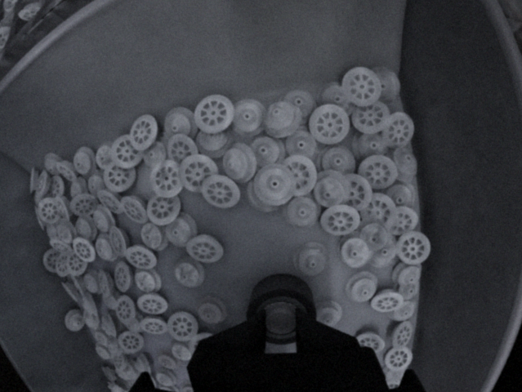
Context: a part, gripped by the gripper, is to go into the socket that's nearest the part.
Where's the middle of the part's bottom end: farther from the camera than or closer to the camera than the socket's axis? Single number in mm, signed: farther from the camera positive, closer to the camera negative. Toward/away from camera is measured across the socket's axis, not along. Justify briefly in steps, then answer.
Leading end at [280, 316], socket at [281, 319]
Gap along the axis ≈ 7.0 mm
Pushed straight in, it lands at [281, 311]
Its miss has a component of 7.7 px closer to the camera
Scale that way ≈ 1.12 px/mm
Offset = 7.7 / 1.12 = 6.9 mm
Final answer: -6.9
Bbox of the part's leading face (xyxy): [260, 301, 301, 330]
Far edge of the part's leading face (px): [280, 330]
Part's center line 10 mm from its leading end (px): [280, 326]
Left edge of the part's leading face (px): [260, 316]
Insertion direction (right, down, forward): [0.13, -0.20, 0.97]
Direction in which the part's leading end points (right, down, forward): [0.12, -0.32, 0.94]
